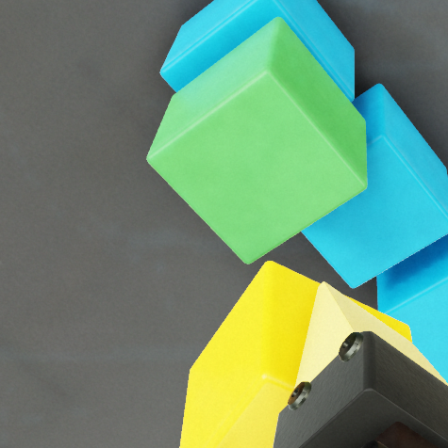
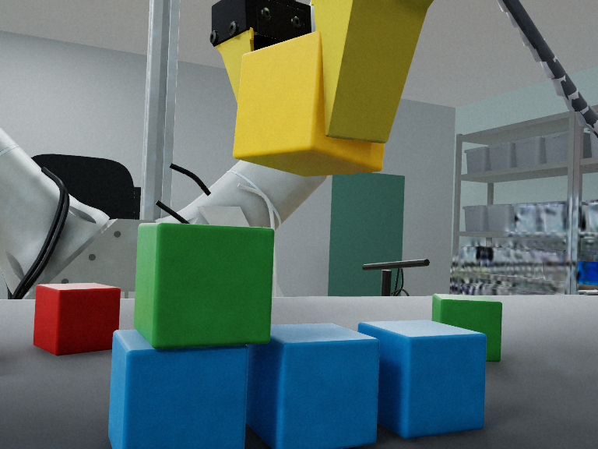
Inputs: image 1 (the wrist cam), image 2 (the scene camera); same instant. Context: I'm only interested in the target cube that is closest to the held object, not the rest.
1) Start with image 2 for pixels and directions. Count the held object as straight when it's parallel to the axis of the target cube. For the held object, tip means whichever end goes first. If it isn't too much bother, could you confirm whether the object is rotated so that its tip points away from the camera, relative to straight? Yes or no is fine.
No

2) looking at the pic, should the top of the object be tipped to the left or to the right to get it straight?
left

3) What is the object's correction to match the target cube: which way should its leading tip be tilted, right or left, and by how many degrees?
Right, 3 degrees

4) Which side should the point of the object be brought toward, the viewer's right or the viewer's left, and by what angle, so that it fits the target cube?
The viewer's right, 3°

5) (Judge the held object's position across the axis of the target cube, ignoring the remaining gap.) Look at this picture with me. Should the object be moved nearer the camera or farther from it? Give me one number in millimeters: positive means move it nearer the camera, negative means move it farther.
-12.9 mm

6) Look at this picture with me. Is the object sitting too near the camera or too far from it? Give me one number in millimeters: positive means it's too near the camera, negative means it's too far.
+12.9 mm

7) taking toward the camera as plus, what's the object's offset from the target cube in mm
+12.9 mm

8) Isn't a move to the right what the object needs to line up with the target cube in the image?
Yes

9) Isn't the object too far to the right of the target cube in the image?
No
